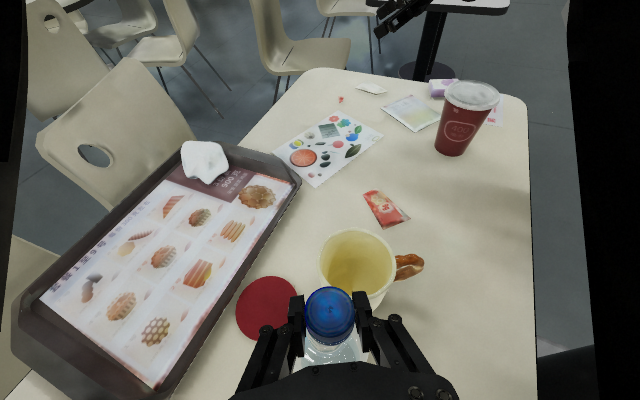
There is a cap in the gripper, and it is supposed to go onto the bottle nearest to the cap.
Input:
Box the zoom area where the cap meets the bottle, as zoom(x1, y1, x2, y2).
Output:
zoom(280, 270, 380, 370)
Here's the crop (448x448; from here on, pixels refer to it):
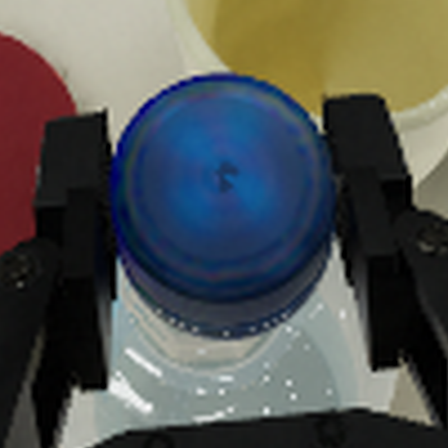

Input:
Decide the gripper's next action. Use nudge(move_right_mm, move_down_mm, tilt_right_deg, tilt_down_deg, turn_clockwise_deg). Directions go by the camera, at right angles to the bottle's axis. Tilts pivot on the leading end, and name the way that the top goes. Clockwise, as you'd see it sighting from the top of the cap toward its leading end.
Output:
nudge(-3.3, 2.5, -1, 6, 0)

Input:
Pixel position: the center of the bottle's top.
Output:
(202, 251)

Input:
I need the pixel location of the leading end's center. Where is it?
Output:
(223, 222)

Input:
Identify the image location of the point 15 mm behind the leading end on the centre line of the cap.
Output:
(222, 181)

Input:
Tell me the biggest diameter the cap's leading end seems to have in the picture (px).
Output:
225 px

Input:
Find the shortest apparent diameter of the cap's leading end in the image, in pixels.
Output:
217 px

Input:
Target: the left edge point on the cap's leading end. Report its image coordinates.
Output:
(115, 223)

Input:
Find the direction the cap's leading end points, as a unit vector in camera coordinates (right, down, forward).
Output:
[0.04, 0.70, 0.72]

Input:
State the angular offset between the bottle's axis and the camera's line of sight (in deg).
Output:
13°

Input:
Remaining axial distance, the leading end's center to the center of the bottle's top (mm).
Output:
Hard to tell when looking along the axis: probably 0 to 15 mm. A look from the side would settle it.

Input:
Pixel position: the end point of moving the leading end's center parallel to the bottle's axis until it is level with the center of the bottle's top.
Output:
(224, 232)

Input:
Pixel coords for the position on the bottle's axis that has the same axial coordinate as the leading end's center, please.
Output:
(200, 241)

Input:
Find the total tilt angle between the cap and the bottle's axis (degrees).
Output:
6°
